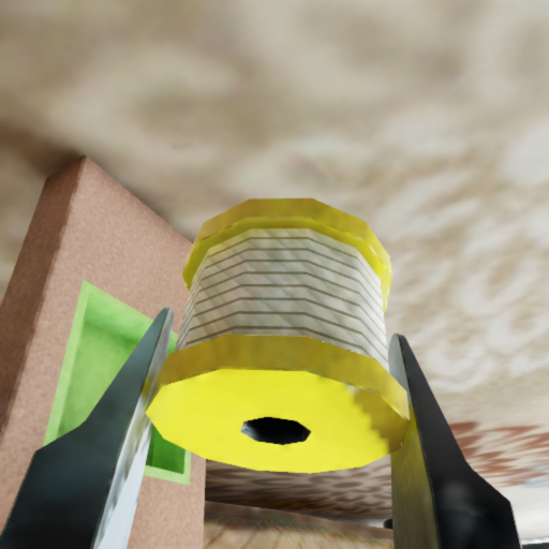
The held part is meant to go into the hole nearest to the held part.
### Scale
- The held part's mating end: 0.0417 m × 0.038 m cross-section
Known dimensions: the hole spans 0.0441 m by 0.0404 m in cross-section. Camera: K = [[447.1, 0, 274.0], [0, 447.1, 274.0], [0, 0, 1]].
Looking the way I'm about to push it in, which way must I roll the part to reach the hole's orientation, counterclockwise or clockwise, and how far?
Counterclockwise, 8°.

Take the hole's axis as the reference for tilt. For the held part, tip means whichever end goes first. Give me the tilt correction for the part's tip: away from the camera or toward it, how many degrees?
Toward the camera, 5°

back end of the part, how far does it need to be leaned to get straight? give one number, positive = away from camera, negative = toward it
+5°

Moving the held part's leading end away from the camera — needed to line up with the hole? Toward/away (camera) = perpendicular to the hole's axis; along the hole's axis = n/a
Yes

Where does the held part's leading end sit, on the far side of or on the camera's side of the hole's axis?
Camera's side

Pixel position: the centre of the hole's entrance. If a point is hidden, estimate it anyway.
(138, 386)

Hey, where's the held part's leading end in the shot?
(200, 366)

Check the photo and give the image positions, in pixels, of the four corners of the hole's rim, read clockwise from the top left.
(89, 291), (191, 349), (183, 474), (55, 442)

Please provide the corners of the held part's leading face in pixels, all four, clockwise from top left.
(191, 283), (234, 318), (211, 462), (152, 433)

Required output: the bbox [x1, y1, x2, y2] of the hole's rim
[55, 291, 191, 474]

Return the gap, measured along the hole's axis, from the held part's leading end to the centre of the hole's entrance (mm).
30.9

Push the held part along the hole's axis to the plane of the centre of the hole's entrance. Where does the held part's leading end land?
(106, 396)
